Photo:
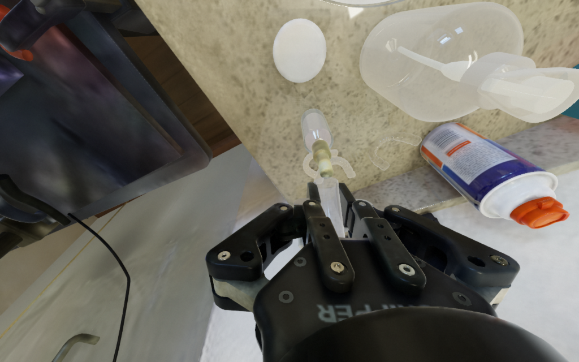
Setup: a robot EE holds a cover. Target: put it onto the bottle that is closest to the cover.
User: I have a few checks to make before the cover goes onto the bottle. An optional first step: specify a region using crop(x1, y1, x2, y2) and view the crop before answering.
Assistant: crop(260, 120, 360, 220)
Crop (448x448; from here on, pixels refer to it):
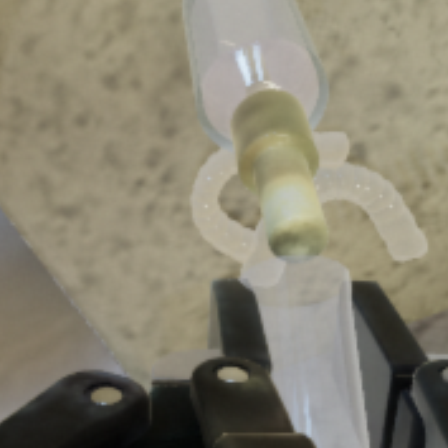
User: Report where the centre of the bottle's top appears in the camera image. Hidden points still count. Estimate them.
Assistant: (299, 242)
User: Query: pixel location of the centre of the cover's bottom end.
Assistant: (293, 282)
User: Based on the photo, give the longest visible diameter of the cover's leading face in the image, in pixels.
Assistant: 112 px
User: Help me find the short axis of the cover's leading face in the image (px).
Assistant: 52 px
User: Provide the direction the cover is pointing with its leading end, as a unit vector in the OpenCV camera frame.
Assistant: [0.01, -0.87, 0.50]
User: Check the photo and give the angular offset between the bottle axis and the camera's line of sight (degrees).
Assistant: 38°
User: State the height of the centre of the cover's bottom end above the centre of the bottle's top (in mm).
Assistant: 9.3 mm
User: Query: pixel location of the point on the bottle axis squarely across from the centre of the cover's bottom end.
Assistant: (306, 271)
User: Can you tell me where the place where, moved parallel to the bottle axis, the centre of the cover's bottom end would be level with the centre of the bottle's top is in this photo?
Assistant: (286, 253)
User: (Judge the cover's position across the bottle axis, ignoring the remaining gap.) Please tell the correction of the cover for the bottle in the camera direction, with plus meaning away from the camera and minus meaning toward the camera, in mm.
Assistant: -2.0 mm
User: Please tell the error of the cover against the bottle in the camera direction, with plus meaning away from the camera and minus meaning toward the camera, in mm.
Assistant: +2.0 mm
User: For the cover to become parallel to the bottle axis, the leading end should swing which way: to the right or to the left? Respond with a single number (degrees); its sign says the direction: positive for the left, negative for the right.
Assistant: 7
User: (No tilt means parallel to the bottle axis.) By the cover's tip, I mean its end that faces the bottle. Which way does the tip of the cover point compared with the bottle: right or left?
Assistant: Right
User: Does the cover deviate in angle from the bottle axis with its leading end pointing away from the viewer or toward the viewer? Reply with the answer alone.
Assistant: toward
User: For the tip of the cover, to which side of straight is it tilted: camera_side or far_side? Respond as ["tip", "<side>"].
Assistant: ["tip", "camera_side"]
